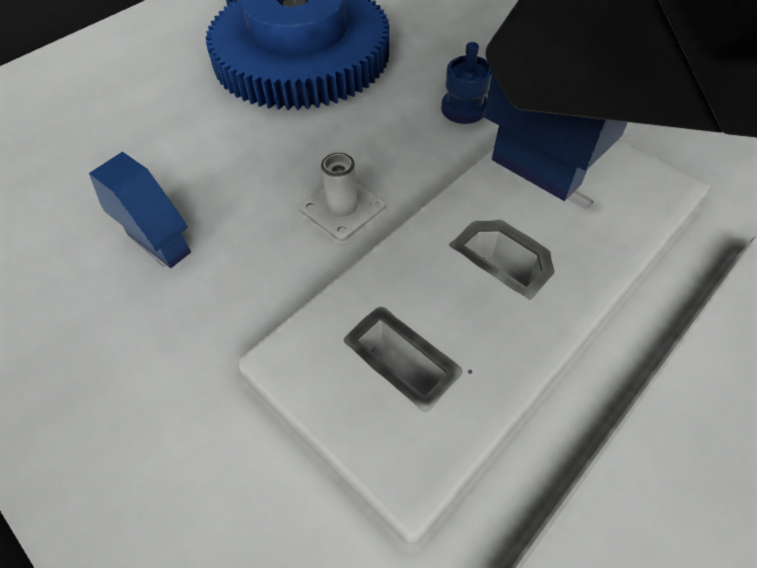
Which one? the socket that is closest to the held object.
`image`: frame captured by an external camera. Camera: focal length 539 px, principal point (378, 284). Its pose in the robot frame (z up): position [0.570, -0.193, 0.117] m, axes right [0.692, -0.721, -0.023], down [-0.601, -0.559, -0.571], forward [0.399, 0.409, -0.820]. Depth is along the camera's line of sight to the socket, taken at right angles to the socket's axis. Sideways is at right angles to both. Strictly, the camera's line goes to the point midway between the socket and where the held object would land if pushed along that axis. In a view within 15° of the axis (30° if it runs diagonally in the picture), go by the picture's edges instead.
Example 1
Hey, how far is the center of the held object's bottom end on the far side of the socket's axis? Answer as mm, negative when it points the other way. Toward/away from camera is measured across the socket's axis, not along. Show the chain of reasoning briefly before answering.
Lower end at (538, 169), socket at (506, 252)
Gap along the axis ≈ 27.4 mm
Pushed straight in, it lands at (512, 255)
Its miss has a component of 0.9 px nearer to the camera
Scale that way ≈ 3.27 px/mm
Offset = 0.9 / 3.27 = 0.3 mm
Final answer: -0.3
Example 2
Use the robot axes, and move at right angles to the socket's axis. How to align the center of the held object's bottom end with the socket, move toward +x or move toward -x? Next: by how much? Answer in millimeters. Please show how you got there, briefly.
Move to the right ≈ -1.6 mm, along [0.40, -0.92, 0.00]
Move further from the camera ≈ 0.3 mm, along [0.92, 0.40, 0.00]
x: -1.6 × 0.4 + 0.3 × 0.92 = -0.4 mm
Final answer: -x, 0.4 mm
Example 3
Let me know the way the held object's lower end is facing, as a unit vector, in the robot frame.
[-0.01, 0.00, -1.00]
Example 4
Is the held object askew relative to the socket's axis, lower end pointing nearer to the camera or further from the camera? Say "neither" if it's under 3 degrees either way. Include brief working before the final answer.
If it were straight, the held object would be seen about 48° from end-on
It's seen about 49° from end-on
Its upper end leans 49 - 48 = 1° further from the camera, so its lower end points nearer to the camera
Final answer: neither
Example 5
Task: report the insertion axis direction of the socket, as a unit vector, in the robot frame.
[0.00, 0.00, -1.00]
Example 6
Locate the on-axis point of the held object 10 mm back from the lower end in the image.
(550, 127)
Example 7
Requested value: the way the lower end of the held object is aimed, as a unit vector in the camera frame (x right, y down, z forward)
[0.02, 0.57, 0.82]
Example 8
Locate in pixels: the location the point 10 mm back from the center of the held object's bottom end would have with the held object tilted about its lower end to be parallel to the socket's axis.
(550, 128)
